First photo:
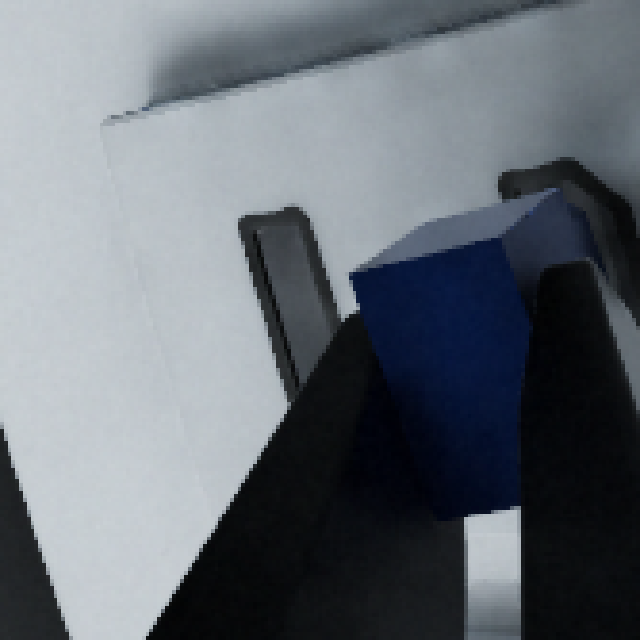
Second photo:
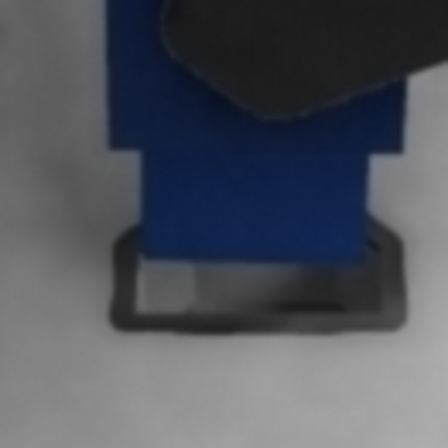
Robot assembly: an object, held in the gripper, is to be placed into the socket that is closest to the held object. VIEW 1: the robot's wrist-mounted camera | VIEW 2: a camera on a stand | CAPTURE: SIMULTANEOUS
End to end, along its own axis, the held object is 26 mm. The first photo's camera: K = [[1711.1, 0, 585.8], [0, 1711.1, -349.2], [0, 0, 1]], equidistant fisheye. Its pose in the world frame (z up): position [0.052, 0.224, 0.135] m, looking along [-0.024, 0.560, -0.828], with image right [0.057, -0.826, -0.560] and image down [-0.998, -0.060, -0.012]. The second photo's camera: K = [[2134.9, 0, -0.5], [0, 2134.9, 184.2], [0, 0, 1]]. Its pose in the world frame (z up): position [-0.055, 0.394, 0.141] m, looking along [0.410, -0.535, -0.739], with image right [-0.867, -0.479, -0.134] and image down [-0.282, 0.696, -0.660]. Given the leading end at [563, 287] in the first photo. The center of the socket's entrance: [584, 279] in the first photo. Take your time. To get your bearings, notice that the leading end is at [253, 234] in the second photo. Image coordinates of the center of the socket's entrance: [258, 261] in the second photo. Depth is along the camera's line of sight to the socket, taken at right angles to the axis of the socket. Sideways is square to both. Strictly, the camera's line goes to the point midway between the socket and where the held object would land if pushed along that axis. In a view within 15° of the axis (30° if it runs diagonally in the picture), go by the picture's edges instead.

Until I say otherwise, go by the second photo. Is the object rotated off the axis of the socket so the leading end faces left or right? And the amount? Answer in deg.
4° left
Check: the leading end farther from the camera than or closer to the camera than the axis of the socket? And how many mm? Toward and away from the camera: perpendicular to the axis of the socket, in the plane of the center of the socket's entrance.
0 mm
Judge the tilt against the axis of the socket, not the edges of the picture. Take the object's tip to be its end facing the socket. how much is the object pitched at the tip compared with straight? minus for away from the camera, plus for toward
+19°
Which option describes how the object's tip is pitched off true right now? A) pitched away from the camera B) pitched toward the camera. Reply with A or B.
B
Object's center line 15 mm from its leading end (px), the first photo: [513, 338]
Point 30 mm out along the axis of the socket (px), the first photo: [361, 386]
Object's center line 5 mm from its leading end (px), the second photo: [254, 176]
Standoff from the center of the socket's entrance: 3 mm
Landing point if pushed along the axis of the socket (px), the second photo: [255, 261]
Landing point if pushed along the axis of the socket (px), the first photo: [584, 276]
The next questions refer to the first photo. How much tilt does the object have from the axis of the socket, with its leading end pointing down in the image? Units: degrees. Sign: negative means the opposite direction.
-7
